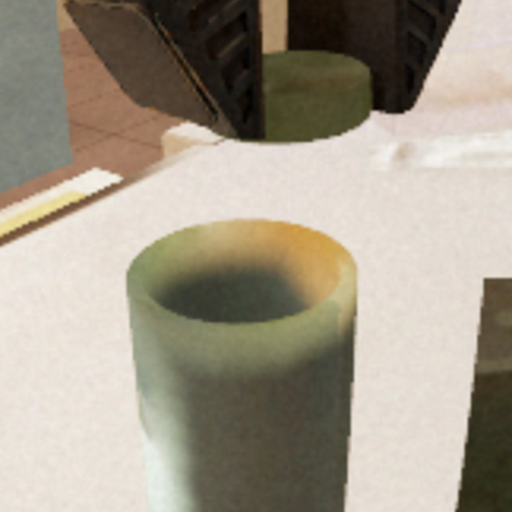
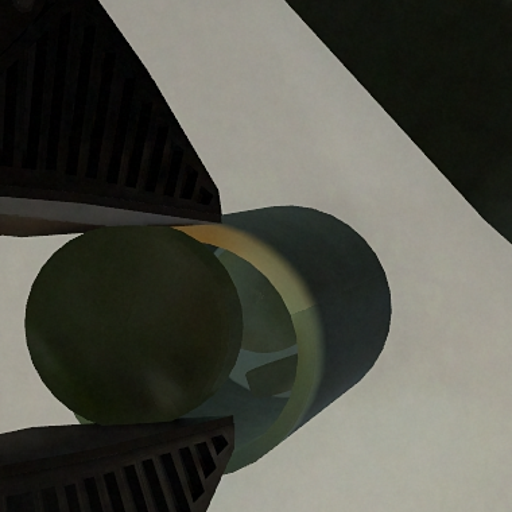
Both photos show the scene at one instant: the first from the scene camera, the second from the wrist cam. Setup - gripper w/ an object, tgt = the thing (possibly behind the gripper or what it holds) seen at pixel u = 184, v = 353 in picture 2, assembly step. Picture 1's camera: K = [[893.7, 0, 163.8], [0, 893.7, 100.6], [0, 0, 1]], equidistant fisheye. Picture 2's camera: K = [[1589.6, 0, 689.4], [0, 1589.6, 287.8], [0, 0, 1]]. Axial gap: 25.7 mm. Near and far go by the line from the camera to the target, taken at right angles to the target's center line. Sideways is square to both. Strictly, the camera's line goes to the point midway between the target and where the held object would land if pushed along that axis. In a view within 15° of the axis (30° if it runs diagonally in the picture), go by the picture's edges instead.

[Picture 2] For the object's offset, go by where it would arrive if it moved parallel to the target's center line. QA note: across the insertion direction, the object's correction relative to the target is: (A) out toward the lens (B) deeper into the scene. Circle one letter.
B
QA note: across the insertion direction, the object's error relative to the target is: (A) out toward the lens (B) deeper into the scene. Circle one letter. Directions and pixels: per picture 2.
A
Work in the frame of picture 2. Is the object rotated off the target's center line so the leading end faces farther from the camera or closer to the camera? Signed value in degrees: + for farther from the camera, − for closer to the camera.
-2.3
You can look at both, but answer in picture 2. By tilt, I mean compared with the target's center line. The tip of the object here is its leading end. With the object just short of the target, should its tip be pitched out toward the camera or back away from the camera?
Back away from the camera
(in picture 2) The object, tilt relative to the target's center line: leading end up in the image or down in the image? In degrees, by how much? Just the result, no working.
0.2 deg up
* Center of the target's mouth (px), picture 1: (241, 269)
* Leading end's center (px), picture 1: (287, 115)
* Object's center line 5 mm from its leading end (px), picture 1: (285, 84)
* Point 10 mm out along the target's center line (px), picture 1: (239, 214)
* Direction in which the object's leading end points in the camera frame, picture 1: [0.10, 0.95, 0.29]
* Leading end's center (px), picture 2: (144, 321)
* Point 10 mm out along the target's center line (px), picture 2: (163, 362)
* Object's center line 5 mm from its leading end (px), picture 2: (130, 326)
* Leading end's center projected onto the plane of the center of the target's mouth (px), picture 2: (202, 301)
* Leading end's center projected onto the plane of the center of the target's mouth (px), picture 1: (289, 262)
